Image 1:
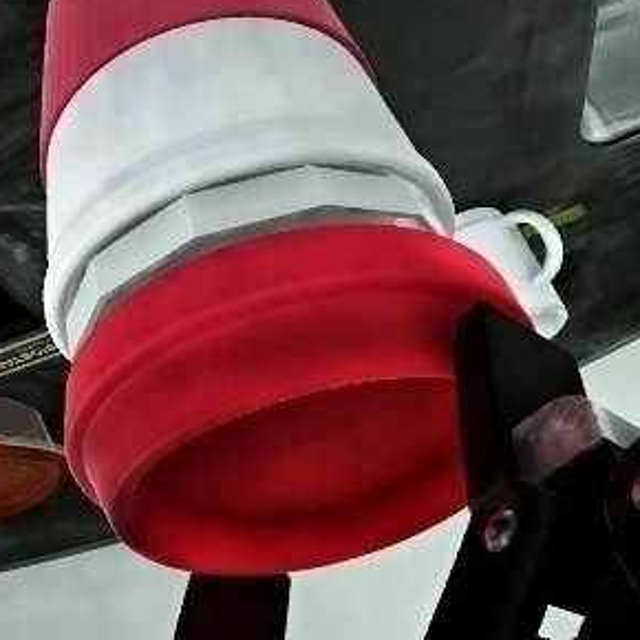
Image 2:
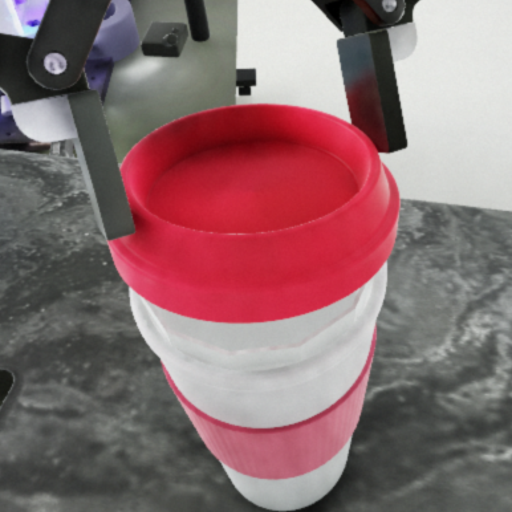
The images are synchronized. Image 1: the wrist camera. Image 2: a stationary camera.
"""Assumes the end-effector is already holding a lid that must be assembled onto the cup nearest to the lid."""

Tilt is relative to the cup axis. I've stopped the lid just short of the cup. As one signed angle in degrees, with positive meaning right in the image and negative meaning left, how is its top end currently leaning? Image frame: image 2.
3°

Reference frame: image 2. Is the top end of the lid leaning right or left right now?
Right

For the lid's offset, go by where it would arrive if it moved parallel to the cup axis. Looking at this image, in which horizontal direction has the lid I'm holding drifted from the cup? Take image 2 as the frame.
To the right.

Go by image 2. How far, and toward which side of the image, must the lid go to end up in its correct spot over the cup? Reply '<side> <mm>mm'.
left 1.2mm

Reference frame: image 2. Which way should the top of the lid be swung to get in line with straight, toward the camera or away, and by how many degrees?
Toward the camera, 11°

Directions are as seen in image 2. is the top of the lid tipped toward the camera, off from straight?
no
